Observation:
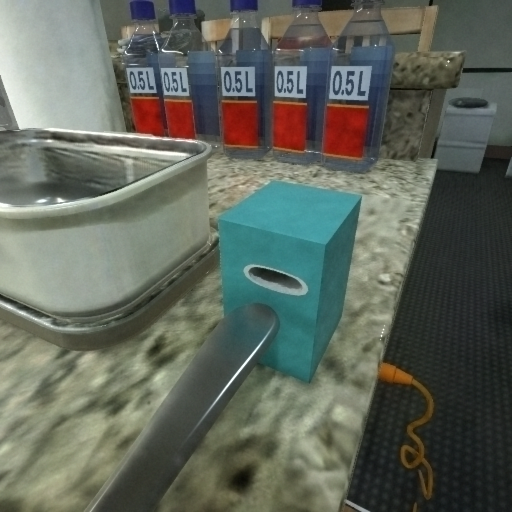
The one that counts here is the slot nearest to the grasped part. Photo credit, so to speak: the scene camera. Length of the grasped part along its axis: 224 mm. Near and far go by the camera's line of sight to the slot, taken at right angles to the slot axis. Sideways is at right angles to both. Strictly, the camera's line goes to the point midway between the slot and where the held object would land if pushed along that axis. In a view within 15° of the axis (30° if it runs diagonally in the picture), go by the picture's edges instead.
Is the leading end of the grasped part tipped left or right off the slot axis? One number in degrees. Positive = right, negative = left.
-2
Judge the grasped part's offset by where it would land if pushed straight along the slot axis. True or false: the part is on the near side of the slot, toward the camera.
False
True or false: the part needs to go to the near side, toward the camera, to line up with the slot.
True
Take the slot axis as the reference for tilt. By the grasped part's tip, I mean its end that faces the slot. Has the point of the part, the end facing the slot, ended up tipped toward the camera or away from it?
Away from it
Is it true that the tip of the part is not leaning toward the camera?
Yes
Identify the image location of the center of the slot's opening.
(274, 280)
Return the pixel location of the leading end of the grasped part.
(263, 306)
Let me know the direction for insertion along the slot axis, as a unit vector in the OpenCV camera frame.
[0.47, -0.45, 0.76]
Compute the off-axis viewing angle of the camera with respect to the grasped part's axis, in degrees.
36°
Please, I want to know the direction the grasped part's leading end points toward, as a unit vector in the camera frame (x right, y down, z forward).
[0.37, -0.36, 0.86]
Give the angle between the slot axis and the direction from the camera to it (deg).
41°
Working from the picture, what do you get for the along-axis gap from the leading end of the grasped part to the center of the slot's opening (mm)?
5.8 mm
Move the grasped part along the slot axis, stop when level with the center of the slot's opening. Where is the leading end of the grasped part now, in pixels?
(270, 298)
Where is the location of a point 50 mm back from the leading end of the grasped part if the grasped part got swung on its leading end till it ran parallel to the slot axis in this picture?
(174, 418)
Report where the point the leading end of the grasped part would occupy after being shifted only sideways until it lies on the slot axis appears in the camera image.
(267, 288)
